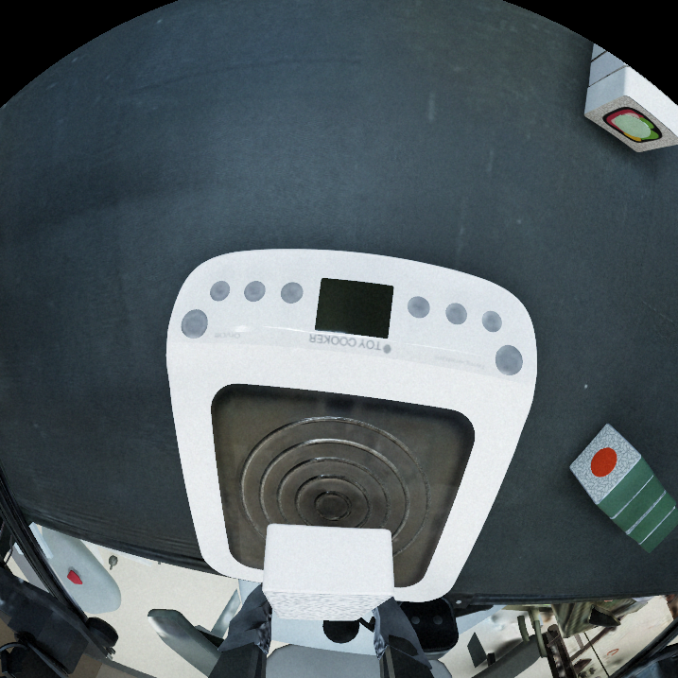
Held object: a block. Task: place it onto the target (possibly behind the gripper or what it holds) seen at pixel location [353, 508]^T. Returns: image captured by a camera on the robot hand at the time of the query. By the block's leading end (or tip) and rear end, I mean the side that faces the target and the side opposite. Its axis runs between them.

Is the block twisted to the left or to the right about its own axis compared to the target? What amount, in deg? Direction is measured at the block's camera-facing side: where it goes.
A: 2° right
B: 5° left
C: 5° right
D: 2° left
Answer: A

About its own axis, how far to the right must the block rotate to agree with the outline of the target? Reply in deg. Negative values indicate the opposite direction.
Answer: -2

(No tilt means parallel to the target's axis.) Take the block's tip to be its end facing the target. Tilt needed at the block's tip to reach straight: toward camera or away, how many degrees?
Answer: Away, 25°

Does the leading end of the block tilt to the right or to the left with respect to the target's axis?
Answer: left

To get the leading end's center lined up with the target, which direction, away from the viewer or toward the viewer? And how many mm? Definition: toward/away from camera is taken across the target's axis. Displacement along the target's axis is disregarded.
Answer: away, 2.9 mm

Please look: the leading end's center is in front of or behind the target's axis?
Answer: in front

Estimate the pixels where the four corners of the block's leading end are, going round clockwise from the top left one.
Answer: (267,519), (392,525), (355,578), (279,575)

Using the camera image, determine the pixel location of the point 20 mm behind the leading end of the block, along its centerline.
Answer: (322,608)

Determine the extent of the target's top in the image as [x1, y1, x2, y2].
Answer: [205, 344, 537, 605]

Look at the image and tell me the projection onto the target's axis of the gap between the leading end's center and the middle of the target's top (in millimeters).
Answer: 35.4 mm

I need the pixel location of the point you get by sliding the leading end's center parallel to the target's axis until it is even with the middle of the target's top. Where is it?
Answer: (332,500)

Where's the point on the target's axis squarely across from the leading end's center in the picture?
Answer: (348,565)

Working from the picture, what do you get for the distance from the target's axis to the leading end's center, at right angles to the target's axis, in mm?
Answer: 10.9 mm
